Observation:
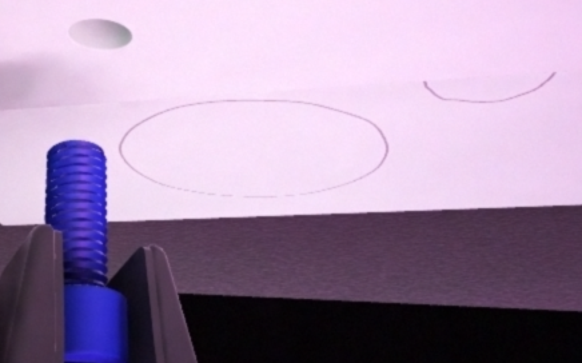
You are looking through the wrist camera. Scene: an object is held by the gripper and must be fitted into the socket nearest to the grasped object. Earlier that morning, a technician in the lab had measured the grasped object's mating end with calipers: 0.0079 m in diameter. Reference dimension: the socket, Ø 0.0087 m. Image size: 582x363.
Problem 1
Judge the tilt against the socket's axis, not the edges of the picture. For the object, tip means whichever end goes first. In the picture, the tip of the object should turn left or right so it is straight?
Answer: right
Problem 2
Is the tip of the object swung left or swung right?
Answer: It's swung left.
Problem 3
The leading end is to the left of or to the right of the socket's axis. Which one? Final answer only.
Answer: left
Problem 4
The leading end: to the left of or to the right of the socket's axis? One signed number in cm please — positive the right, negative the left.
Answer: -0.16
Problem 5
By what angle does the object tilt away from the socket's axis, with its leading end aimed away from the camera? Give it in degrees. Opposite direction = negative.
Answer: 9
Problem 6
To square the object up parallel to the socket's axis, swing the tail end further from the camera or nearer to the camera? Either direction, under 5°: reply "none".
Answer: further
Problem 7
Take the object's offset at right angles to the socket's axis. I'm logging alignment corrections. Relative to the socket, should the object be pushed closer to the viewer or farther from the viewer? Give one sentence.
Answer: It should be pushed closer to the viewer.
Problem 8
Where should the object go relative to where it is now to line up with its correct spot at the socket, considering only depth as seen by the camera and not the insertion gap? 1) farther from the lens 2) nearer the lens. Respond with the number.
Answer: 2
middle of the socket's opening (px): [100, 35]
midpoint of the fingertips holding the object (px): [86, 260]
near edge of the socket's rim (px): [101, 20]
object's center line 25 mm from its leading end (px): [73, 345]
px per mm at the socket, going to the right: 7.1
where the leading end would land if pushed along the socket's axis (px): [87, 41]
